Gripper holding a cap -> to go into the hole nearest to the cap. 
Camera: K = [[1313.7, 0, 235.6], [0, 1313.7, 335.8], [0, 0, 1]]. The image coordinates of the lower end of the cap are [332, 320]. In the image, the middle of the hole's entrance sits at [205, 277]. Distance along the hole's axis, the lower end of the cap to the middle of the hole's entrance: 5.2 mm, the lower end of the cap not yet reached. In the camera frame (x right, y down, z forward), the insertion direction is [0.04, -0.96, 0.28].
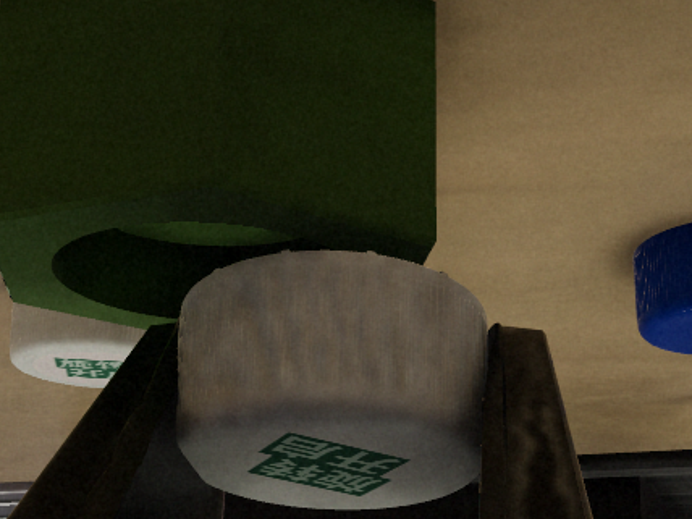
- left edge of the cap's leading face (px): [181, 311]
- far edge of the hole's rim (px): [210, 321]
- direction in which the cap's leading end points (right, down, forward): [0.07, -0.91, 0.42]
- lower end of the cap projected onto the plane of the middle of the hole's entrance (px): [333, 271]
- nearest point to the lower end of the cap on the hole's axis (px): [203, 325]
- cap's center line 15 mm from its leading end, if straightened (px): [329, 469]

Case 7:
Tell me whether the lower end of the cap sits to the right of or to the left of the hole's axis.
right

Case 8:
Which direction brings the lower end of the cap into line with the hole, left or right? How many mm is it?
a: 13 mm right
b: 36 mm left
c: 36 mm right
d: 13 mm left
d

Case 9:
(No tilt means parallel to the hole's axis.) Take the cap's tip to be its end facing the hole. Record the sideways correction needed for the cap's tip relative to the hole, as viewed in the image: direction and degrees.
Left, 1.5°

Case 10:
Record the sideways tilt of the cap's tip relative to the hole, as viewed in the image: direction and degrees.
Right, 1.5°

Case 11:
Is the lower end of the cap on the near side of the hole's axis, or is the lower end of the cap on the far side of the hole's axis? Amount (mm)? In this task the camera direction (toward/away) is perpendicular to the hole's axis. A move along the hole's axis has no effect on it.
near side, 3 mm

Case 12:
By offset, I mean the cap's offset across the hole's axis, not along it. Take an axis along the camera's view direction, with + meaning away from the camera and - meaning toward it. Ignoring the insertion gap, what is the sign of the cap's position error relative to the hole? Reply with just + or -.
-

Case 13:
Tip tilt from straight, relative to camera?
8.7° away from the camera.

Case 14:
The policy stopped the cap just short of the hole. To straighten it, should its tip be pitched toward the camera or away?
Its tip should be pitched toward the camera.
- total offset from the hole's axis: 13 mm
